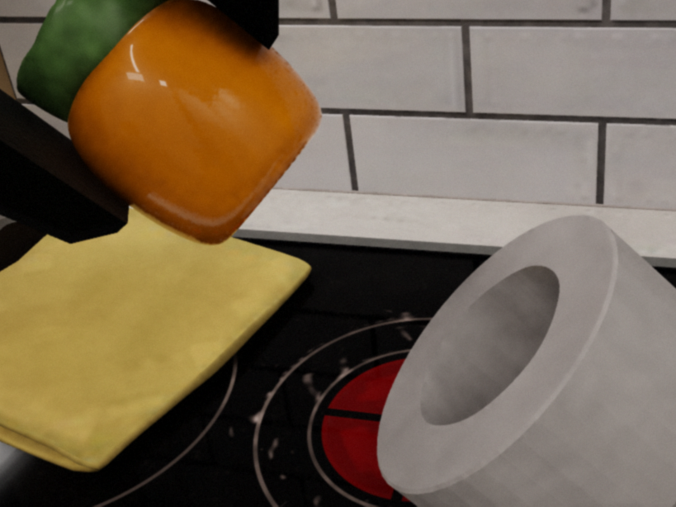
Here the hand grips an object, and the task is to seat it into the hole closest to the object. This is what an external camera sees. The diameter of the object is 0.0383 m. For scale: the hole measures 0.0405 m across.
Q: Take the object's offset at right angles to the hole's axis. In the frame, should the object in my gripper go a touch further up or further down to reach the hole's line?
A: up
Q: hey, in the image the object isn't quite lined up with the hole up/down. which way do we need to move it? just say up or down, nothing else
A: up
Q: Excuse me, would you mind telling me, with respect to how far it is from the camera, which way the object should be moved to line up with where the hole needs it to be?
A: Farther from the camera
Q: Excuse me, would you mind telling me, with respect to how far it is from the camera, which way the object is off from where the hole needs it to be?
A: Too near the camera
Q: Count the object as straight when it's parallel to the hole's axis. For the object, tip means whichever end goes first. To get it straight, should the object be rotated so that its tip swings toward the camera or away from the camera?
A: Away from the camera
